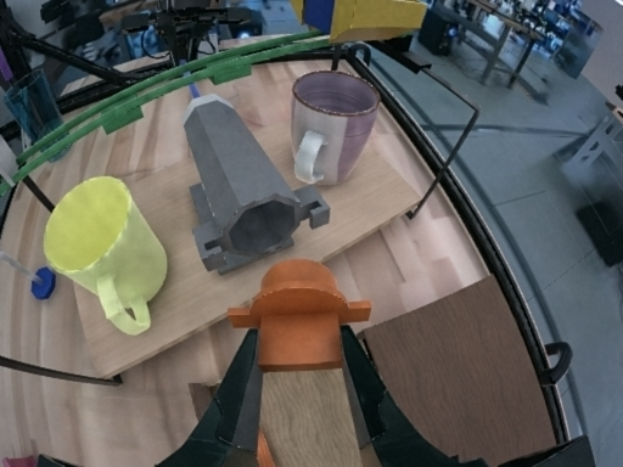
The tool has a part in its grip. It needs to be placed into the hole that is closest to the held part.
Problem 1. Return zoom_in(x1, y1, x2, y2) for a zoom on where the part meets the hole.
zoom_in(180, 170, 430, 420)
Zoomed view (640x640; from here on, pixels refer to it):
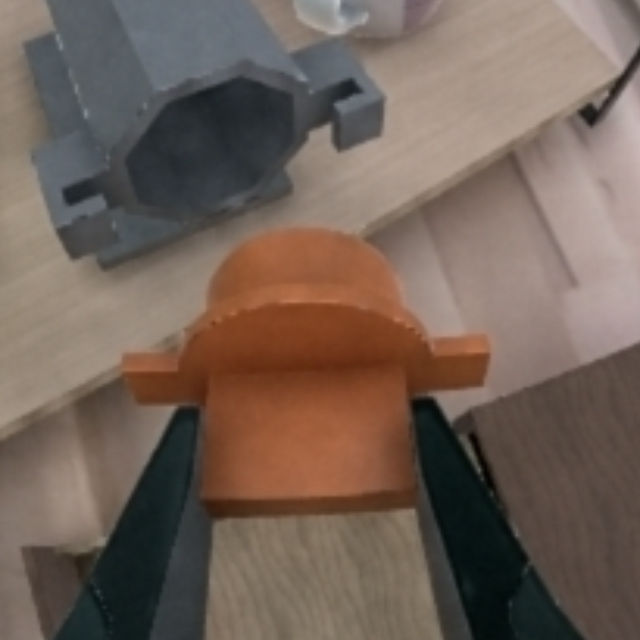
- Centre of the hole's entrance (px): [214, 150]
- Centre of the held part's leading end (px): [304, 290]
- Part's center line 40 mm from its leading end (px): [309, 474]
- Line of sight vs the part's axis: 49 degrees
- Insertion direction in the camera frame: [-0.47, -0.71, 0.53]
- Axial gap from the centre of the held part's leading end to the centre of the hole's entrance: 40.5 mm
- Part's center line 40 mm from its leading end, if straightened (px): [407, 466]
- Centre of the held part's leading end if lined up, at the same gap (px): [293, 294]
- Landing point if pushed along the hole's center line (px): [223, 147]

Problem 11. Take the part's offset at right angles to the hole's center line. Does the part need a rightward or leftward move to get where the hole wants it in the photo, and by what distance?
Leftward, 2.2 mm

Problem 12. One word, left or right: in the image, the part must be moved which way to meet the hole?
left

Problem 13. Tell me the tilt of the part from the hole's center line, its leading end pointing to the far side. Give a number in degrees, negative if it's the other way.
20

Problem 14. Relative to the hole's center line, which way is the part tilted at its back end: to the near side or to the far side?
Near side
